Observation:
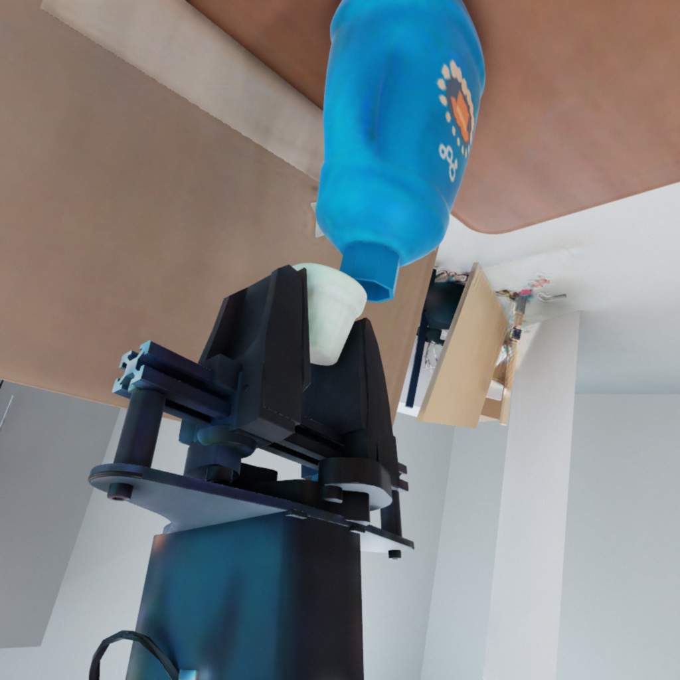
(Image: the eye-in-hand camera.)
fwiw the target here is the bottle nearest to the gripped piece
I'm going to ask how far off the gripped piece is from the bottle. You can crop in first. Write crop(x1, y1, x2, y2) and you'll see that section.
crop(250, 210, 450, 410)
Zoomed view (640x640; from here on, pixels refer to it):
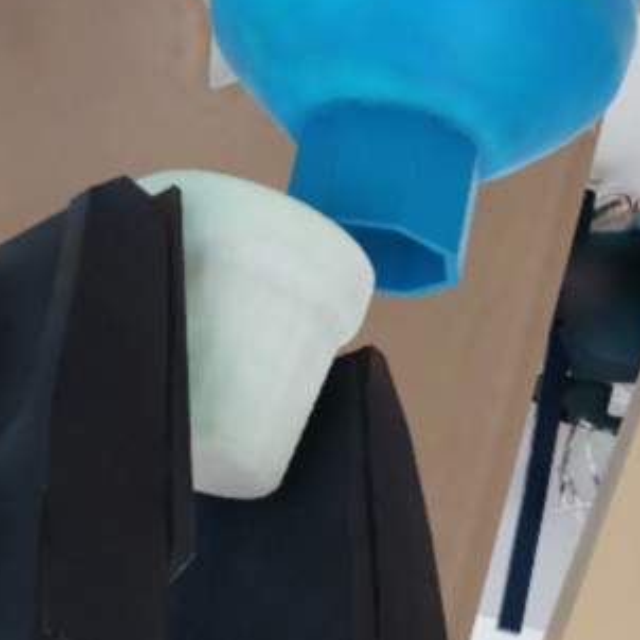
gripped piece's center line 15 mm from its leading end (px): [202, 375]
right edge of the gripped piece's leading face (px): [377, 278]
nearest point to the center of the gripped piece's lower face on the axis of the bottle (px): [360, 307]
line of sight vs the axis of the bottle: 68°
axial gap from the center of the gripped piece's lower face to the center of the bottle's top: 5.7 mm
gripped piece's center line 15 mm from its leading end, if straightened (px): [218, 380]
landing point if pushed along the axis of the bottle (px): [263, 184]

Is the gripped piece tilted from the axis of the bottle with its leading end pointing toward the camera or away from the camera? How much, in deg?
away, 2°
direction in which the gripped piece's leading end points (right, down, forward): [0.31, -0.90, 0.30]
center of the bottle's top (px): [370, 258]

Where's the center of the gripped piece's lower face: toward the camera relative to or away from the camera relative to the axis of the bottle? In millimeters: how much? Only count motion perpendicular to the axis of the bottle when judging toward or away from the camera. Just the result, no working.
toward, 12.7 mm

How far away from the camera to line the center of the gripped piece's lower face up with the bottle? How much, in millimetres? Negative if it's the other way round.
+12.7
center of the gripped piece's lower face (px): [251, 237]

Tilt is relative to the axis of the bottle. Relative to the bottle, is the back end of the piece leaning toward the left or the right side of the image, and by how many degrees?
Toward the left side, 6 degrees

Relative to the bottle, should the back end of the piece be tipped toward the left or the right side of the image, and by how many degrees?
Toward the right side, 6 degrees
